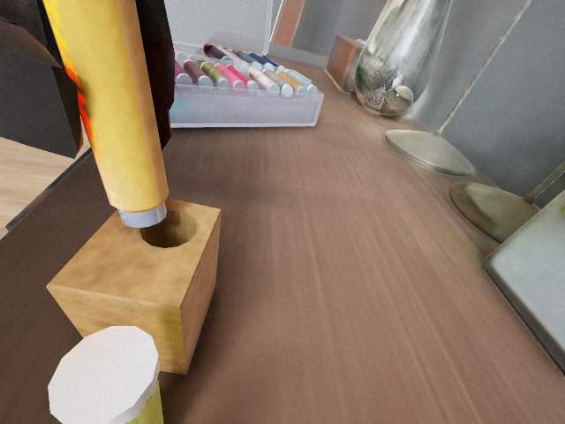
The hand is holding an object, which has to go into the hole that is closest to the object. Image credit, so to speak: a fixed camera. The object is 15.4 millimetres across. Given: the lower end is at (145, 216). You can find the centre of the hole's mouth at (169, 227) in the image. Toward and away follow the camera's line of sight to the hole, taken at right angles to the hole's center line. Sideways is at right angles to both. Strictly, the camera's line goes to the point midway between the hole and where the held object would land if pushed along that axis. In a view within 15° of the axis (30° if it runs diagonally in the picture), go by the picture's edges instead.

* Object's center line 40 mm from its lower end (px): (107, 63)
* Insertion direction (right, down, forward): [-0.22, 0.74, 0.64]
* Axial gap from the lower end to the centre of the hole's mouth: 2 mm
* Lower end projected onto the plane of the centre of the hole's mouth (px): (145, 219)
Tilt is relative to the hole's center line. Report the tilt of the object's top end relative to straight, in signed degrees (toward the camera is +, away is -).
-10°
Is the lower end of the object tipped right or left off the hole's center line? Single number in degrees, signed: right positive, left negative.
3
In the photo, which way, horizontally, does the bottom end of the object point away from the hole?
Right
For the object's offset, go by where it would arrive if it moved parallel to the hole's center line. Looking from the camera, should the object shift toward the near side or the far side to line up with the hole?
Near side
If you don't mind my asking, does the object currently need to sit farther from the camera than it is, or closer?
closer
